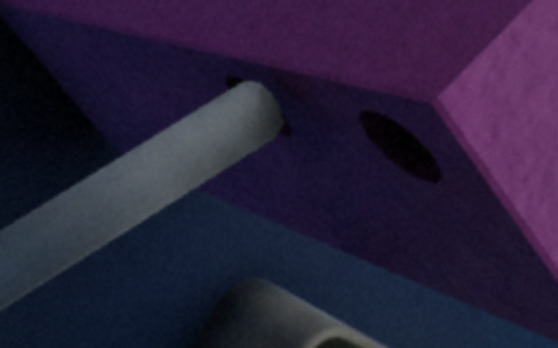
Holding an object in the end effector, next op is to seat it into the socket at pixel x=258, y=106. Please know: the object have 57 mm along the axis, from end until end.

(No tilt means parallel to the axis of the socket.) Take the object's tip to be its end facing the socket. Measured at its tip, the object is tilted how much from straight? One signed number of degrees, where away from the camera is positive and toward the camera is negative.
+9°
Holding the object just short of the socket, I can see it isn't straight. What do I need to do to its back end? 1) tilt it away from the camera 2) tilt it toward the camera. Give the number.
1
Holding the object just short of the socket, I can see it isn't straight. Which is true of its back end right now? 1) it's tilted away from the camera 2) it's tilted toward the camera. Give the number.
2
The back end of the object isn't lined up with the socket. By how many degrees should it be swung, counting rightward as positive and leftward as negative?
+14°
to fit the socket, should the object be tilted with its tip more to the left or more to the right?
left
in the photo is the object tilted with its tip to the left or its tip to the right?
right
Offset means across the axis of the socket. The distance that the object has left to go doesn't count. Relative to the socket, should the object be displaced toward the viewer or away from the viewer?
Away from the viewer
